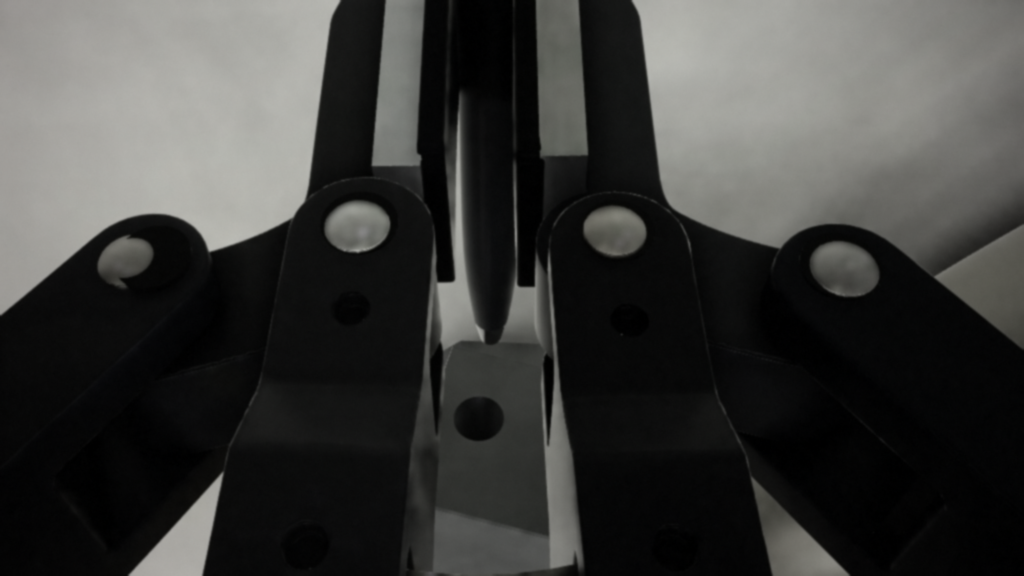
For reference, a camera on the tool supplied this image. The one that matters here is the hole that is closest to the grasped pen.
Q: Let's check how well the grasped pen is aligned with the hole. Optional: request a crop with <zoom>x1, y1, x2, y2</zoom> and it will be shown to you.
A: <zoom>300, 180, 620, 500</zoom>
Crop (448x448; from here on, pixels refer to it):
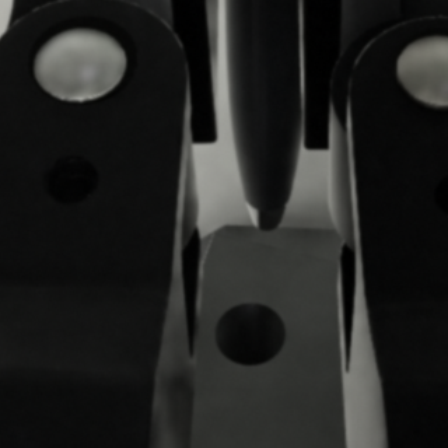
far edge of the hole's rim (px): (249, 303)
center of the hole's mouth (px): (250, 333)
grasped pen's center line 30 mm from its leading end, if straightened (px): (265, 66)
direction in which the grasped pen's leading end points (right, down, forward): [-0.02, 0.58, 0.82]
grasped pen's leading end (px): (266, 221)
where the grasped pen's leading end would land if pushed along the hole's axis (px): (268, 359)
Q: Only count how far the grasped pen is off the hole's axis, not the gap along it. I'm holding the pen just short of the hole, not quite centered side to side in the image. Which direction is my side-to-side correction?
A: Leftward.
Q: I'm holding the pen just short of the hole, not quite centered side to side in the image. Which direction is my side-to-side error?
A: Rightward.
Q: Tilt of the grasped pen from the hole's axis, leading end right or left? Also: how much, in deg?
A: left, 0.6 deg
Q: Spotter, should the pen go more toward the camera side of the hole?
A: No
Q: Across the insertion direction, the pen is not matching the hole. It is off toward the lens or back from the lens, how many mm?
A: Toward the lens, 4.3 mm.
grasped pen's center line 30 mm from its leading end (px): (268, 71)
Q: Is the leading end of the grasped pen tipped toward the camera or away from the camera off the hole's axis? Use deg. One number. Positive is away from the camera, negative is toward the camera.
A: 1.5
